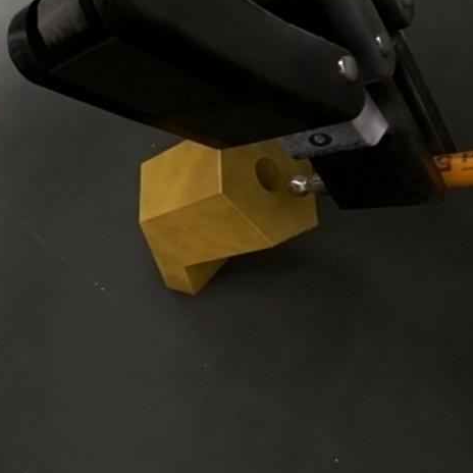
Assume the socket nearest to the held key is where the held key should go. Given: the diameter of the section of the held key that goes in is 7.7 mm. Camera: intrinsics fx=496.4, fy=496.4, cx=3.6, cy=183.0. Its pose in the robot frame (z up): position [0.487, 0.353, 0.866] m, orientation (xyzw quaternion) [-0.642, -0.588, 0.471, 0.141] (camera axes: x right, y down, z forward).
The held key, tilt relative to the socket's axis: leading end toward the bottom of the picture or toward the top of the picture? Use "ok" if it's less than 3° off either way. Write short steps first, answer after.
Leading end at (290, 187)
30 mm back along its center line: (418, 173)
If it were straight, that would be at (402, 150)
The difference has a component of 27.8 px toward the bottom of the picture
At about 4.29 px/mm, that's 27.8 / 4.29 = 6.5 mm
Its rear end leans asin(6.5 / 30) = 13° that way, so its leading end points toward the top of the picture
So: Up
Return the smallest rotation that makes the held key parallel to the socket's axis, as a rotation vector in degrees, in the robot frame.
[12, -7, 0]
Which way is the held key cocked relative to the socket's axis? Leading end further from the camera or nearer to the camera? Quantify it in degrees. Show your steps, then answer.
If it were straight, the held key would be seen about 56° from end-on
It's seen about 64° from end-on
Its rear end leans 64 - 56 = 8° further from the camera, so its leading end points nearer to the camera
So: Nearer, 8°
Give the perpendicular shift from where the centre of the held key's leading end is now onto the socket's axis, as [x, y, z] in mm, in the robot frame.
[-1.8, -2.5, 5.4]
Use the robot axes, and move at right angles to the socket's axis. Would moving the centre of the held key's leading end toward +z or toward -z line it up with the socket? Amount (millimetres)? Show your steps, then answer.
Move toward the bottom of the picture ≈ -5.5 mm, along [0.67, 0.10, -0.73]
Move further from the camera ≈ -3.0 mm, along [-0.60, 0.65, -0.46]
z: -5.5 × -0.73 + -3.0 × -0.46 = 5.4 mm
So: +z, 5.4 mm
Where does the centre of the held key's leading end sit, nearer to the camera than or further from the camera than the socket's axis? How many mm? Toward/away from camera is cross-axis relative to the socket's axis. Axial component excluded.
Further, 3.0 mm
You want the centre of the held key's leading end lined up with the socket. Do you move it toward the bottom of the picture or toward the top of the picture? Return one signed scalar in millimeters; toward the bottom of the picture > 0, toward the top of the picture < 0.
-5.5
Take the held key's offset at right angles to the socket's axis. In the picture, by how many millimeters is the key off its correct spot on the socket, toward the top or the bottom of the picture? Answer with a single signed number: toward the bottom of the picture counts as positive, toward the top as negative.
+5.5 mm
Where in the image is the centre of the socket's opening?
(269, 174)
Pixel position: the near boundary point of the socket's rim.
(257, 178)
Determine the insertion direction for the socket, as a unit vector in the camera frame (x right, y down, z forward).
[-0.39, 0.30, 0.87]
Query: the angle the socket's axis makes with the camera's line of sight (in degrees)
55°
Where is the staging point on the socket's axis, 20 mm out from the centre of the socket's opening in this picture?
(335, 150)
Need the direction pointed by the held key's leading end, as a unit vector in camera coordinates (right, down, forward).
[-0.56, 0.12, 0.82]
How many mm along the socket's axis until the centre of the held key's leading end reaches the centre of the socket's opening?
2.5 mm
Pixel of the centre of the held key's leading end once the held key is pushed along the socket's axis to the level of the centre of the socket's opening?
(283, 189)
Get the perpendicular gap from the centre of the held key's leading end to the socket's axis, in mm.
6.2 mm
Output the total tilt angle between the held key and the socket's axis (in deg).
14°
